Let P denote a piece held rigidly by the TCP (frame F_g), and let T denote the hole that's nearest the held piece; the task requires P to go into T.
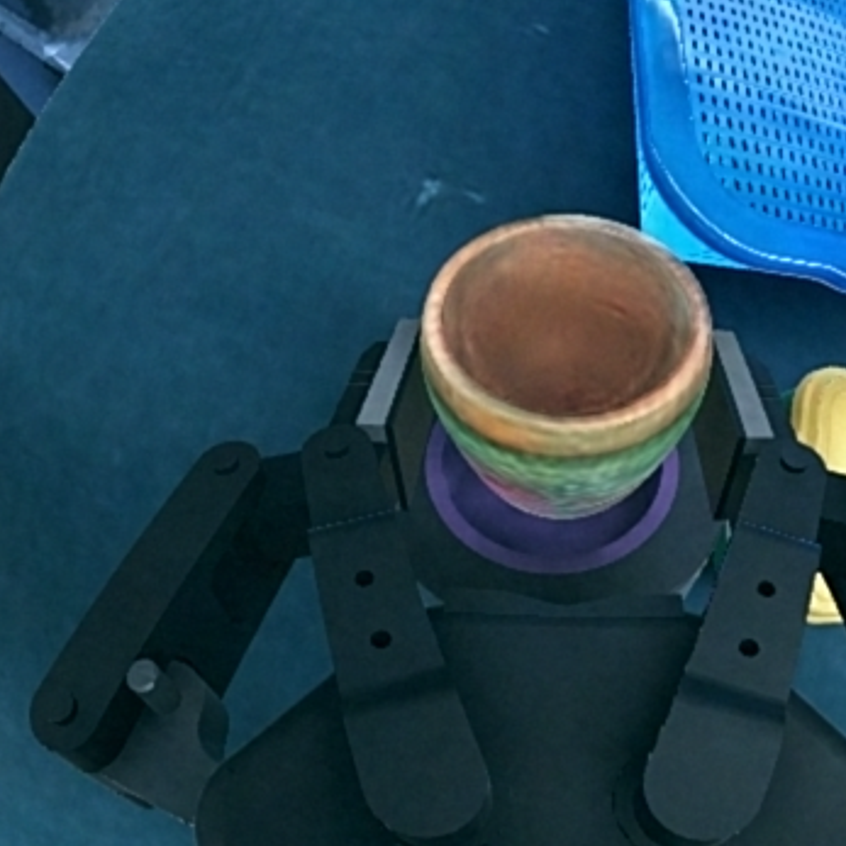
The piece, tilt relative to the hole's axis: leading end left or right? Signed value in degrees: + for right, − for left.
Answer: 0.7
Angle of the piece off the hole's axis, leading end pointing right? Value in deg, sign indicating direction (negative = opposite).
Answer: 0.7
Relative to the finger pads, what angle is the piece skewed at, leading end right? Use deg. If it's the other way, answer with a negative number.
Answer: 0.8
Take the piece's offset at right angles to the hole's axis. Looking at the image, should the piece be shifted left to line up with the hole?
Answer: Yes
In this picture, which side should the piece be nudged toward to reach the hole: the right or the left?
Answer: It should be nudged toward the left.
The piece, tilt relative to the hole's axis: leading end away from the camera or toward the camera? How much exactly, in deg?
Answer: away, 4.5 degrees
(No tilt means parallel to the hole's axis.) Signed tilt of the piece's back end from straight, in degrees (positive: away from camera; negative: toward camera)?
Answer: -4.5°
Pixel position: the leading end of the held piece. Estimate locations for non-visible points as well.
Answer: (562, 441)
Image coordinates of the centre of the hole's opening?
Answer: (552, 455)
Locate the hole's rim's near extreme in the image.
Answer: (546, 557)
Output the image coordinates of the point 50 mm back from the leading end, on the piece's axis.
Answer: (567, 313)
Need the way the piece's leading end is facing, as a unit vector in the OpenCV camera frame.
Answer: [-0.01, 0.62, 0.78]
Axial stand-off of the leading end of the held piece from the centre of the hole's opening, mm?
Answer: 7.2 mm
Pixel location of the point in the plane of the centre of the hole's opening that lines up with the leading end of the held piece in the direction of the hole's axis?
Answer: (561, 456)
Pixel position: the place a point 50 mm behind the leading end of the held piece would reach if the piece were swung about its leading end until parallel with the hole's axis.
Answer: (571, 299)
